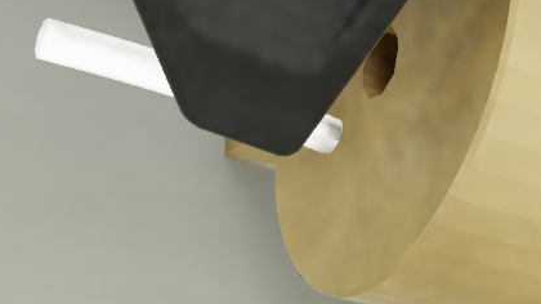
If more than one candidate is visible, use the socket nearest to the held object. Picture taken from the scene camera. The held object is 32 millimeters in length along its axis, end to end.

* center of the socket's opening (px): (380, 61)
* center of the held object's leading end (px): (334, 137)
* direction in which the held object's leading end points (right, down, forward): [0.82, 0.28, 0.51]
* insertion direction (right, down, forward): [0.82, 0.23, 0.52]
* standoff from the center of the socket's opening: 4.9 mm
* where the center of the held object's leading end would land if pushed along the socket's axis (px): (374, 149)
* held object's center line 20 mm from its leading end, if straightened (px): (154, 85)
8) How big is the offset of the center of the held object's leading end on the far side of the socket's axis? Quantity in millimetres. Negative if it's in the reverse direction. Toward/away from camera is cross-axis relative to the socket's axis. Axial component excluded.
-5.3
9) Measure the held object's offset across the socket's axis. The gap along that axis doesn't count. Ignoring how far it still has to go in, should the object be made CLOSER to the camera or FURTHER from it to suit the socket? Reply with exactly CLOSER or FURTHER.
FURTHER
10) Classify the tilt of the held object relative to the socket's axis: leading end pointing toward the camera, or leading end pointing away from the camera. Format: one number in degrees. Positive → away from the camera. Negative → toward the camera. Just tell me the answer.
-1
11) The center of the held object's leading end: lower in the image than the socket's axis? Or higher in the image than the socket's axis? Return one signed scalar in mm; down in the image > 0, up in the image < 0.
+9.3
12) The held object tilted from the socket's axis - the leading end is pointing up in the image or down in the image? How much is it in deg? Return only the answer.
down, 3°
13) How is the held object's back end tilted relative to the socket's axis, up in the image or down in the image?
up
